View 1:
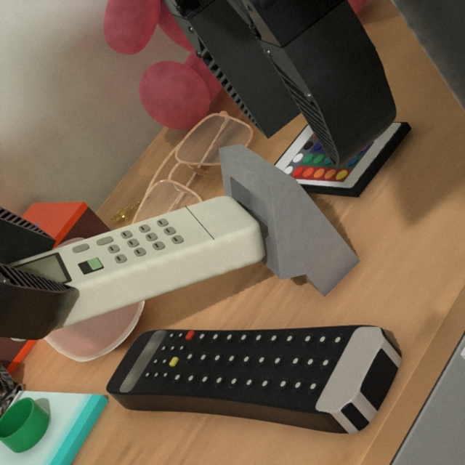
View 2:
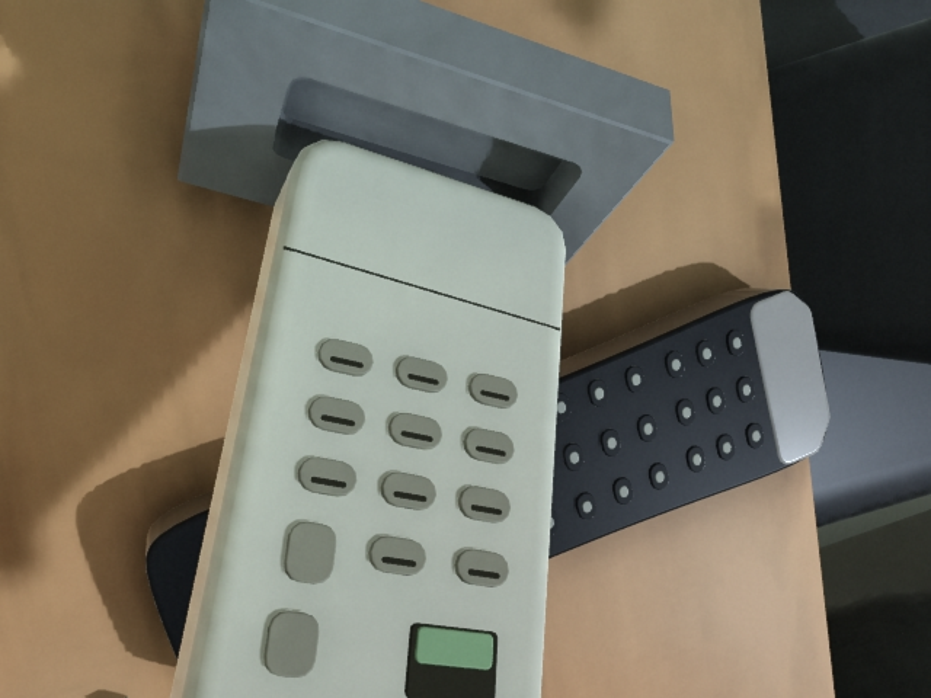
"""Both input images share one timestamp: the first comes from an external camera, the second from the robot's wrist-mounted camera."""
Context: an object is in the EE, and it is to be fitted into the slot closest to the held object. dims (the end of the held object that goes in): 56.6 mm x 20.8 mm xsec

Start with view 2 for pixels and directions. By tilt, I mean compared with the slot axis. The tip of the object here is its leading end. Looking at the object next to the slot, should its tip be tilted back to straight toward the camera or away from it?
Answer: Its tip should be tilted back away from the camera.

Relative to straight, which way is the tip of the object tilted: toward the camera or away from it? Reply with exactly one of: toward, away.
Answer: toward

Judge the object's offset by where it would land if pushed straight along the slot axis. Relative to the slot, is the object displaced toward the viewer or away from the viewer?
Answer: Away from the viewer

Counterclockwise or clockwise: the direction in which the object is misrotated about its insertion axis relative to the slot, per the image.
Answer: clockwise
